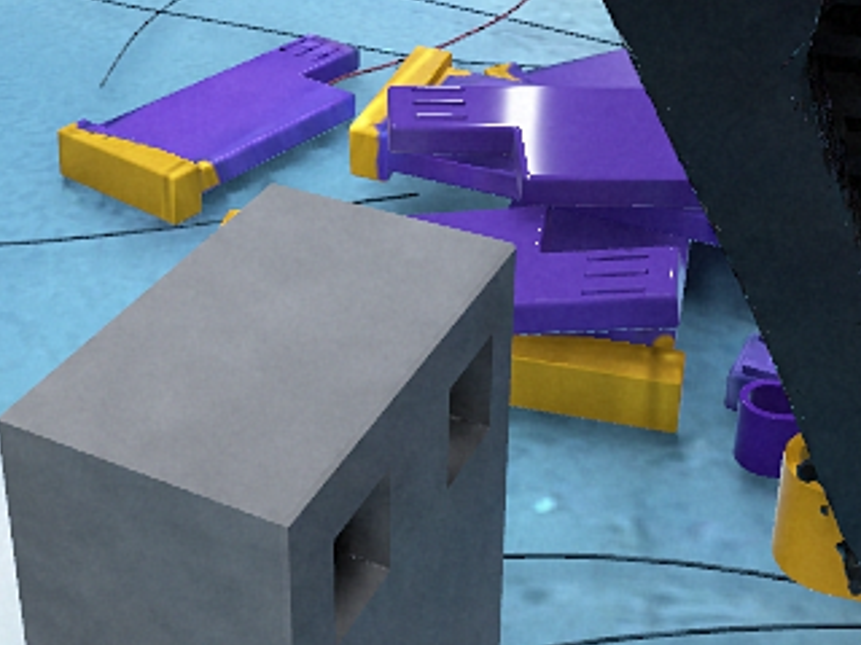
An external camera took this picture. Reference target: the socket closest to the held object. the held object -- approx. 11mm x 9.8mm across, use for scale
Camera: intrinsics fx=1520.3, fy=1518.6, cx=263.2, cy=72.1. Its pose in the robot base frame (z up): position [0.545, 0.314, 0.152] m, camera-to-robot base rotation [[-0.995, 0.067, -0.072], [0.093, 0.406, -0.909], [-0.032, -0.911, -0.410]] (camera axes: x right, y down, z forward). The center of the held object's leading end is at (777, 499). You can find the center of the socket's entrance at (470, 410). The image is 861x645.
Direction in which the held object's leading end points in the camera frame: [-0.94, -0.11, 0.32]
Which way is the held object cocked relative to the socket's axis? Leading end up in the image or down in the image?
Down
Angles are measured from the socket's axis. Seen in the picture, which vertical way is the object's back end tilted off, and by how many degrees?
Up, 6.5°
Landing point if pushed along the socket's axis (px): (459, 401)
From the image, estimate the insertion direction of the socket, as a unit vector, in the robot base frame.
[0.81, -0.58, 0.00]
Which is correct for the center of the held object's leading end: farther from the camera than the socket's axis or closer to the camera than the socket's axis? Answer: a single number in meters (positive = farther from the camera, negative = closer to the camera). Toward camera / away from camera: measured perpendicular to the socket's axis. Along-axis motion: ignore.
-0.0042
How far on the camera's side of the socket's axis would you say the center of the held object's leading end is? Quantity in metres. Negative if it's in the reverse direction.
0.0042
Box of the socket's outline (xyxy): [447, 332, 493, 489]
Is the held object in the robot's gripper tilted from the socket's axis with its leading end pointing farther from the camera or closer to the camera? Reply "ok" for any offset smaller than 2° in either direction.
Closer
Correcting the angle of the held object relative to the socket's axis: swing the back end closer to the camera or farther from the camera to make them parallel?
Closer
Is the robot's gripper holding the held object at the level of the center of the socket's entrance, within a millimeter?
No
